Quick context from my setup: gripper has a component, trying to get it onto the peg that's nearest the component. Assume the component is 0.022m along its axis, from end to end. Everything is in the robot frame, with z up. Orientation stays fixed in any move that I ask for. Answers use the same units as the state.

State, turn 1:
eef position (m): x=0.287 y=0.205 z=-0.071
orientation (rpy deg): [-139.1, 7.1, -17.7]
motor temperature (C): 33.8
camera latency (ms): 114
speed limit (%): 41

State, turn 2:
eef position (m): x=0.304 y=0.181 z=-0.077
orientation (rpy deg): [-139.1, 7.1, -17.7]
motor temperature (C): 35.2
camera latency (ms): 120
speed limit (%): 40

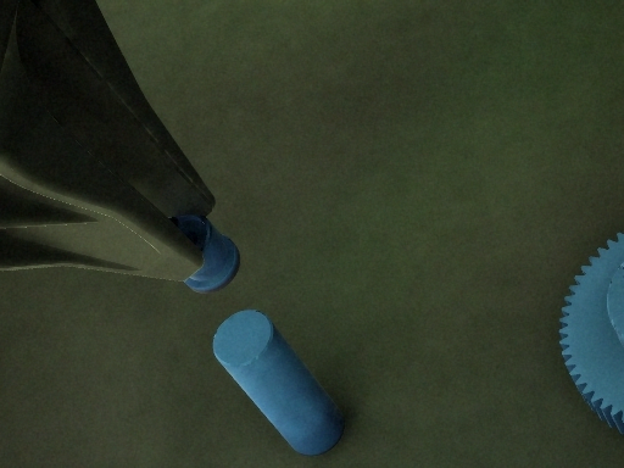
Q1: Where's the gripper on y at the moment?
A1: 0.181 m
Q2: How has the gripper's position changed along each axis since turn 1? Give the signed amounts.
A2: x=0.017 y=-0.024 z=-0.006
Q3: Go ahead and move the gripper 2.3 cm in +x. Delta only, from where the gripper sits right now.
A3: x=0.023 y=0.000 z=0.000
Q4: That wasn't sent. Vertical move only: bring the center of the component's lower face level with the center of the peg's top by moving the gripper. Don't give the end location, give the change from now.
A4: x=0.000 y=0.000 z=-0.028
